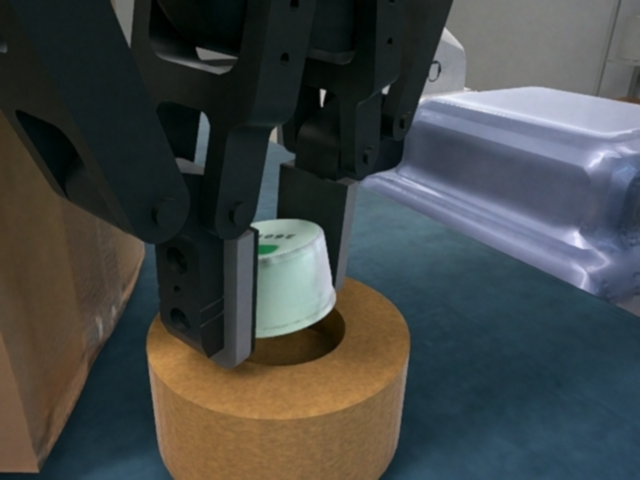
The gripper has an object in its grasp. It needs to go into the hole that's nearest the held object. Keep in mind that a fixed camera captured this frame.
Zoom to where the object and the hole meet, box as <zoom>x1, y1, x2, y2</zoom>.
<zoom>90, 200, 360, 470</zoom>
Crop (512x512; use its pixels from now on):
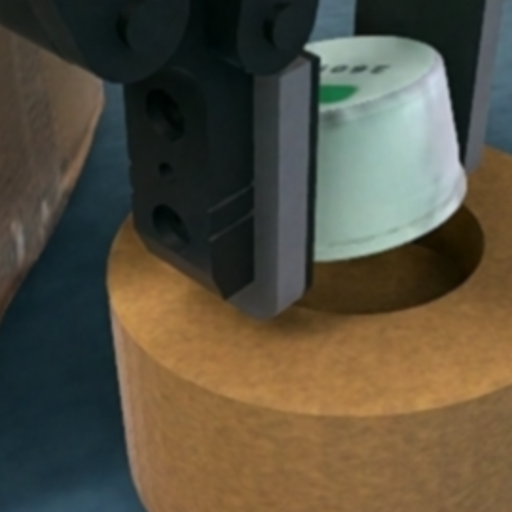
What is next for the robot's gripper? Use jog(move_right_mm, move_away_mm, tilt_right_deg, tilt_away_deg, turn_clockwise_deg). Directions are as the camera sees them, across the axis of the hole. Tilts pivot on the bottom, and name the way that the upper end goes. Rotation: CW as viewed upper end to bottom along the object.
jog(1.6, 1.6, 9, -6, 0)
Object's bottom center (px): [350, 202]
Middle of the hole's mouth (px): [361, 237]
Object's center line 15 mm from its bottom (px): [333, 106]
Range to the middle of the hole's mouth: 15.5 cm
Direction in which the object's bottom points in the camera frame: [0.14, 0.93, 0.33]
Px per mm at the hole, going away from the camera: 3.8
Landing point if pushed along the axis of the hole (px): [350, 243]
